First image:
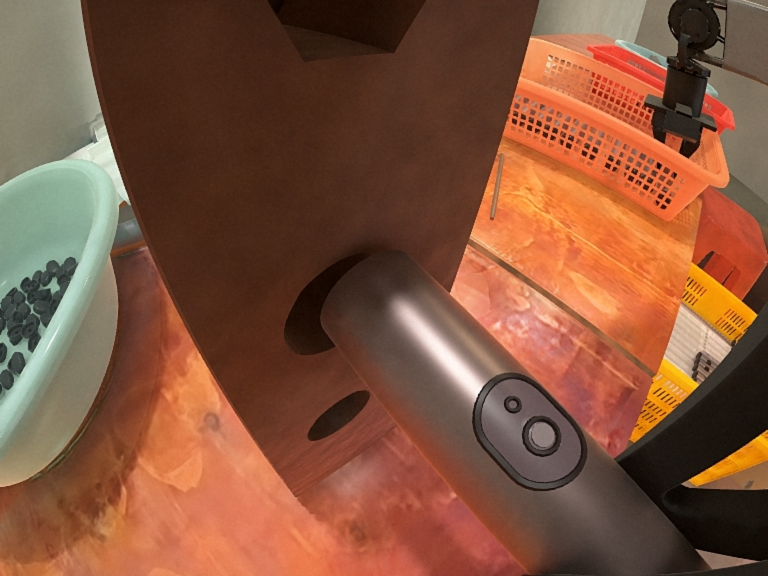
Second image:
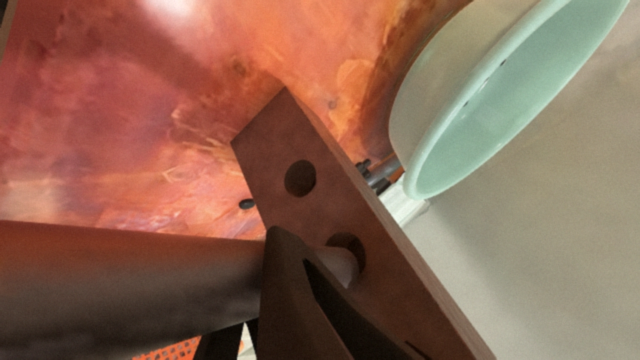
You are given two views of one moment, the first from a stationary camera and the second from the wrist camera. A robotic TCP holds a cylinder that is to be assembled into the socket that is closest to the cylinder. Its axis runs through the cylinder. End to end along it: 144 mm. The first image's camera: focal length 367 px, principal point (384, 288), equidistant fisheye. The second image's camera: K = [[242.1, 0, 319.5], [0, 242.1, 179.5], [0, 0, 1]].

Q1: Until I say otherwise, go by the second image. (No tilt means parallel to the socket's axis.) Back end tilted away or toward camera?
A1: toward
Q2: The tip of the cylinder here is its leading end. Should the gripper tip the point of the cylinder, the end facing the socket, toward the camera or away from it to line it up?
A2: Toward the camera
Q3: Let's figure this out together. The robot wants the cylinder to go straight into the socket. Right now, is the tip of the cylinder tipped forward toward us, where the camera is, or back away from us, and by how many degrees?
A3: Back away from us, 3 degrees.
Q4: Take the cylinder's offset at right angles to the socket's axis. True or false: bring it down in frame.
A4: False
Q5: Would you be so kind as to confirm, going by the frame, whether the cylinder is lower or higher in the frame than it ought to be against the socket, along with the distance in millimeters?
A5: Lower, 6 mm
